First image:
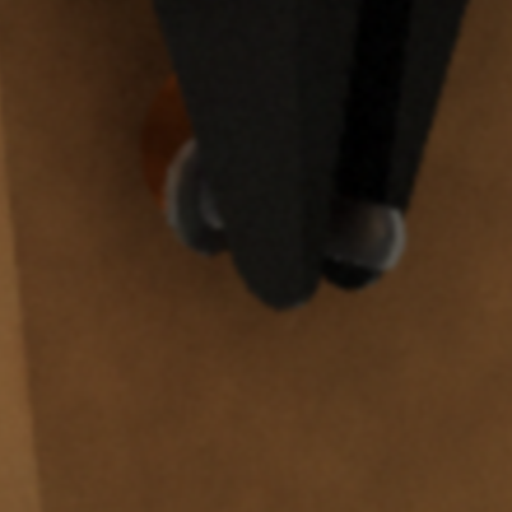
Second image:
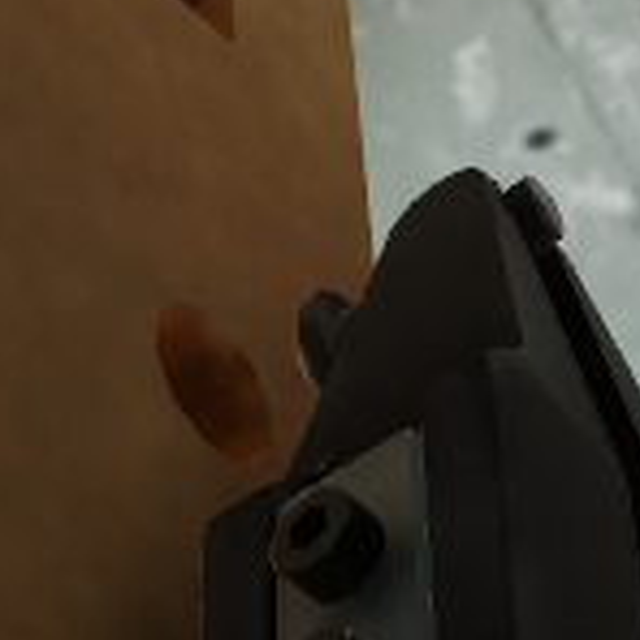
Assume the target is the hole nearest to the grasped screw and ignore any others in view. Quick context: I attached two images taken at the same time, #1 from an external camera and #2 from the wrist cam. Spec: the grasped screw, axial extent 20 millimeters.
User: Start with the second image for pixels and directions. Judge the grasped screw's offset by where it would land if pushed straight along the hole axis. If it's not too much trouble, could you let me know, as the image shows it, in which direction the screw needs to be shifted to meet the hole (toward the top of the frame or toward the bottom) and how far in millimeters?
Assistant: Toward the top of the frame, 3.2 mm
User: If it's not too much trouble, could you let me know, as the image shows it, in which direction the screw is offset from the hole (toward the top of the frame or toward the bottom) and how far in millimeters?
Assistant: Toward the bottom of the frame, 3.2 mm
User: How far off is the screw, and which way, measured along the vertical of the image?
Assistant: 3.2 mm toward the bottom
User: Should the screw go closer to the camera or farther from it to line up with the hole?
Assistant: Closer
